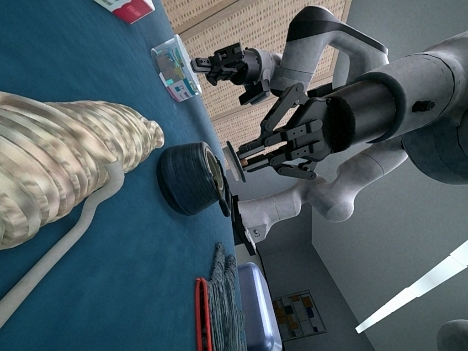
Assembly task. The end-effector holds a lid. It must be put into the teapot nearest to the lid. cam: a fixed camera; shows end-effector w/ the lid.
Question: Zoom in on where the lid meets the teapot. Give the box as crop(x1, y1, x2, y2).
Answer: crop(180, 110, 280, 210)
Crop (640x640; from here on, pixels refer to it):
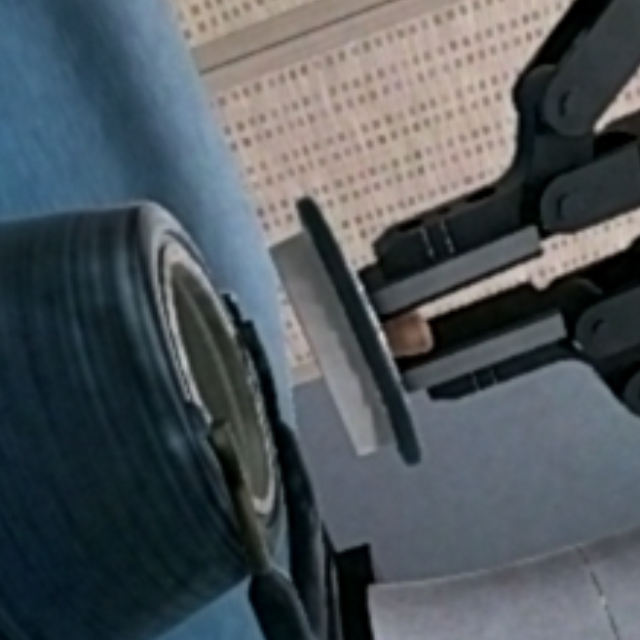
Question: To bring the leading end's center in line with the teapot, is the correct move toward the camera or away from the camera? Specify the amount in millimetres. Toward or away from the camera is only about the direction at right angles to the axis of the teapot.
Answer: Unclear from this view: somewhere between 11.0 mm toward and 2.0 mm away. A closer look or another angle would help.
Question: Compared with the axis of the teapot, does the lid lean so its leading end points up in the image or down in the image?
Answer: Down
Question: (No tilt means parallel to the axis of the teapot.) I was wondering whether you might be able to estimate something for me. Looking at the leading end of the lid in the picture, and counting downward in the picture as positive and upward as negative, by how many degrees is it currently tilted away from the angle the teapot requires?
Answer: +4°
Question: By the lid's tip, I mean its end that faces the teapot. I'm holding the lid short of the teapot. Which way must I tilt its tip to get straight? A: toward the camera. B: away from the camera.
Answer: B
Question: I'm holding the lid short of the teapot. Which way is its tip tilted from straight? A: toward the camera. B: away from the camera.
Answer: A
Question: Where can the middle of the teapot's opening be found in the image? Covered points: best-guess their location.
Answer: (224, 378)
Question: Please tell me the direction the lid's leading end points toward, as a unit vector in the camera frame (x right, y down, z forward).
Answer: [-0.92, 0.40, 0.00]
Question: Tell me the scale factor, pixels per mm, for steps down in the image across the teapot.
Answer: 4.8
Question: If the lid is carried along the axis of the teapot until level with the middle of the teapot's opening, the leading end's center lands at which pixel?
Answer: (229, 381)
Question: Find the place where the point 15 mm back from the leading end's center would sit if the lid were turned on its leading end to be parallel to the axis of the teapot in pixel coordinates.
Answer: (378, 330)
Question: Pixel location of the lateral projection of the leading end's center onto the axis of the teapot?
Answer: (308, 349)
